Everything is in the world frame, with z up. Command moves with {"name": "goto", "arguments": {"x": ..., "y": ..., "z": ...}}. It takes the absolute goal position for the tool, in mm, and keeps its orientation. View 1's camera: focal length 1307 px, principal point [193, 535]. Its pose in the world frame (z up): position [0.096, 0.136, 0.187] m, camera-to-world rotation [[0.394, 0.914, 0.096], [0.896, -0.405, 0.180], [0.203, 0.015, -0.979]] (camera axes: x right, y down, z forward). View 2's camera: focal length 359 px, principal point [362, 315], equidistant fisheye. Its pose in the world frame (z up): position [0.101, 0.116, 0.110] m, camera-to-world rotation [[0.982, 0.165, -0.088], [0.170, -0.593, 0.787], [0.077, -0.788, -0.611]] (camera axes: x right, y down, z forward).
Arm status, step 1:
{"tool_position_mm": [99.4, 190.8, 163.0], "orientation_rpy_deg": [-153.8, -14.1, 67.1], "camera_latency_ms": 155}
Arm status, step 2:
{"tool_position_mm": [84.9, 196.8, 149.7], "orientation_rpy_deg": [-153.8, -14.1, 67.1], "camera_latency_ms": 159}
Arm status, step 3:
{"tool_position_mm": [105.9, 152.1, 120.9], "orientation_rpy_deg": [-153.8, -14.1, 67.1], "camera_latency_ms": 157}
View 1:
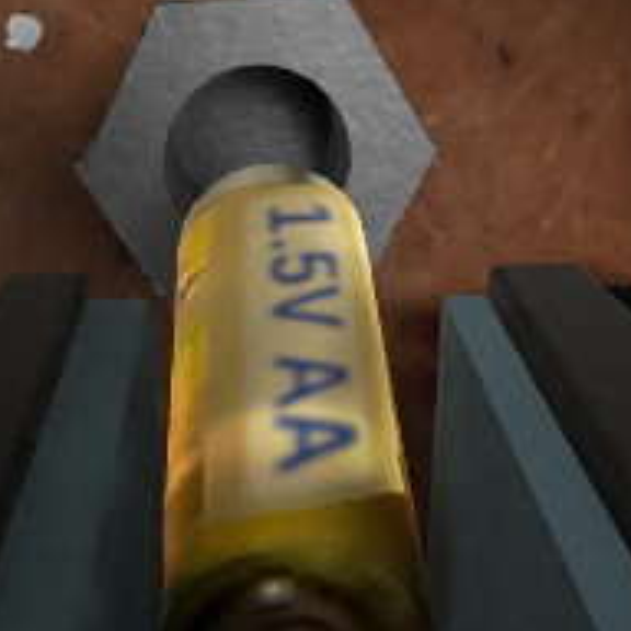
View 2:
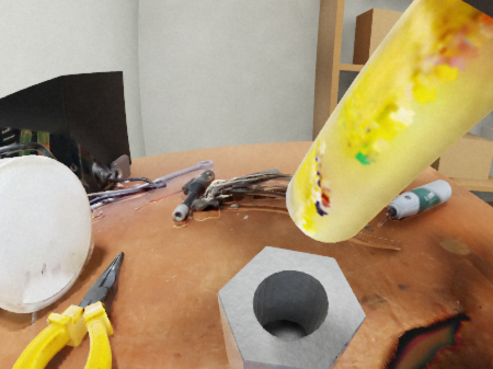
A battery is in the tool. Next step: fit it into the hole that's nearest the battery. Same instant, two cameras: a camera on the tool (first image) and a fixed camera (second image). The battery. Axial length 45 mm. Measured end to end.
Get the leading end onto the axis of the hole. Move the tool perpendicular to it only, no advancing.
{"name": "goto", "arguments": {"x": 104.3, "y": 152.2, "z": 121.4}}
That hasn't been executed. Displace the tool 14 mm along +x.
{"name": "goto", "arguments": {"x": 119.9, "y": 152.1, "z": 120.9}}
